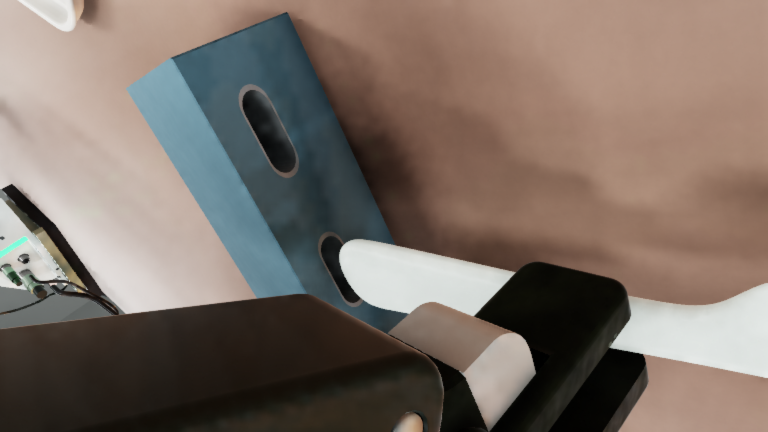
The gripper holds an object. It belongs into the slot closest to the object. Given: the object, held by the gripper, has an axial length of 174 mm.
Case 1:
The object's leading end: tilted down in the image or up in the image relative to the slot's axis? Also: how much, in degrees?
Up, 1 degree
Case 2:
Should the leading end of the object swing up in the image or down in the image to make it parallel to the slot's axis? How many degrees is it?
Down, 1 degree
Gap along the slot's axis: 8.0 mm
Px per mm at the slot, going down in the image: 3.0
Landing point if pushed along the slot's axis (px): (331, 267)
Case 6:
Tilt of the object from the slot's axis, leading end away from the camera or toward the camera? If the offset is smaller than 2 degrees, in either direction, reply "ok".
Toward
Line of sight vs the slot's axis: 38 degrees
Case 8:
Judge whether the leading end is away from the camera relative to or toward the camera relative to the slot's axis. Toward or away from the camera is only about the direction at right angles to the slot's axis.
Toward
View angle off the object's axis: 42 degrees
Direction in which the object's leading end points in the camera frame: [-0.71, -0.05, 0.70]
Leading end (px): (346, 269)
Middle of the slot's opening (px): (342, 270)
